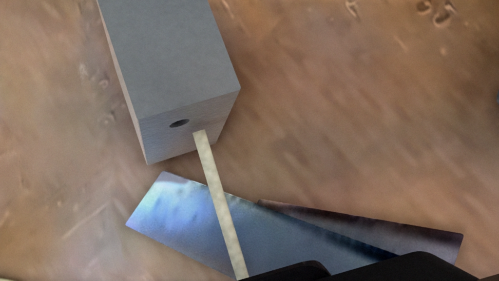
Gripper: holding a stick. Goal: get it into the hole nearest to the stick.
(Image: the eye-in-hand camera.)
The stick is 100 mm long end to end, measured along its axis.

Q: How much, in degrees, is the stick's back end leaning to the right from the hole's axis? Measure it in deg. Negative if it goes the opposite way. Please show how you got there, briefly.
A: Leading end at (198, 131)
50 mm back along its center line: (238, 262)
If it were straight, that would be at (246, 263)
The difference has a component of 6.5 px to the left
At about 2.83 px/mm, that's 6.5 / 2.83 = 2.3 mm
Its back end leans asin(2.3 / 50) = 3° that way, so its leading end points to the right
=> -3

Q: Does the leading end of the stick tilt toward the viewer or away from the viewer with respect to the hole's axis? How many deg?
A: 10° toward

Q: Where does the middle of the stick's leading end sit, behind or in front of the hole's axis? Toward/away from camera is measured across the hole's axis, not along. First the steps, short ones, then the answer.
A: Leading end at (198, 131), hole at (179, 123)
Gap along the axis ≈ 2.4 mm
Pushed straight in, it lands at (196, 125)
Its miss has a component of 7.2 px away from the viewer
Scale that way ≈ 0.71 px/mm
Offset = 7.2 / 0.71 = 10.1 mm
=> behind
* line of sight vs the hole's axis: 75°
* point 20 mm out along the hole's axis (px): (198, 178)
